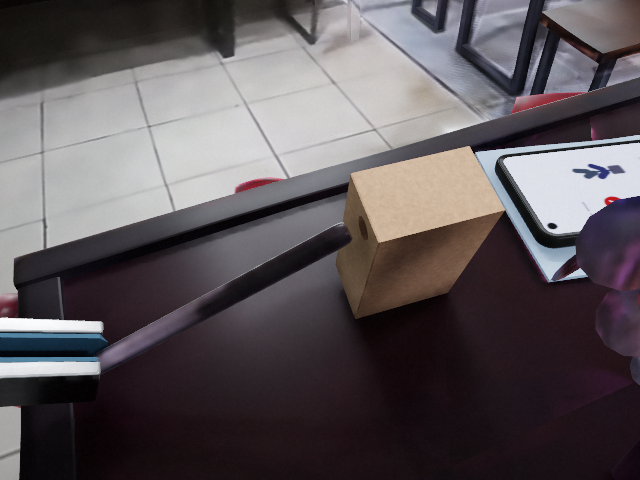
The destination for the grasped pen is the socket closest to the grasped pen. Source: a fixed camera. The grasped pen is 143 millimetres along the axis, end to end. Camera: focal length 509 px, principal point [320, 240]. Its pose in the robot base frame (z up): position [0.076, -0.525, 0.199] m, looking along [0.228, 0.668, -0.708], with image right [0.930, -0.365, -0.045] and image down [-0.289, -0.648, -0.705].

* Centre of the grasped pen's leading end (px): [348, 231]
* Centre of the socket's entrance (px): [363, 228]
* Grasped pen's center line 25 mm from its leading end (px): [289, 262]
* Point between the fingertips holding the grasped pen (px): [97, 360]
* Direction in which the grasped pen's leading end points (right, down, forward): [0.87, -0.46, -0.16]
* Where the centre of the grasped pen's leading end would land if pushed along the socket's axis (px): [363, 227]
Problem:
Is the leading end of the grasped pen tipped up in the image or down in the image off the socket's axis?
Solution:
Up
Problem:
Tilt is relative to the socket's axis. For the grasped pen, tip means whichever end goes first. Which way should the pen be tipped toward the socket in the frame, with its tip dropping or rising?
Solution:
dropping
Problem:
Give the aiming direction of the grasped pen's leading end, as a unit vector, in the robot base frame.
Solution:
[0.91, -0.13, 0.40]
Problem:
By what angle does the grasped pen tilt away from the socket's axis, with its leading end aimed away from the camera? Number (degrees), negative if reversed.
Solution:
-20
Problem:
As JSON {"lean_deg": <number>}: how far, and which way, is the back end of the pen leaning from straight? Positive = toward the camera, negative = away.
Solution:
{"lean_deg": -20}
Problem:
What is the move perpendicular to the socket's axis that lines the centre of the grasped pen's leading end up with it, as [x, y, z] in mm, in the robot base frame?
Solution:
[0.0, 0.0, -0.7]
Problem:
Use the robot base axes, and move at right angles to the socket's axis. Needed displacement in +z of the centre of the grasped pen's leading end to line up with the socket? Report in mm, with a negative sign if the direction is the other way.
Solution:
-1
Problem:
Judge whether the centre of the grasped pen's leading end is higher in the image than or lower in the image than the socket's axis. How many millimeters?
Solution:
0 mm
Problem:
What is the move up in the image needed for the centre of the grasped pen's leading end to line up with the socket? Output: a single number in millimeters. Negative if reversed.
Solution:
0
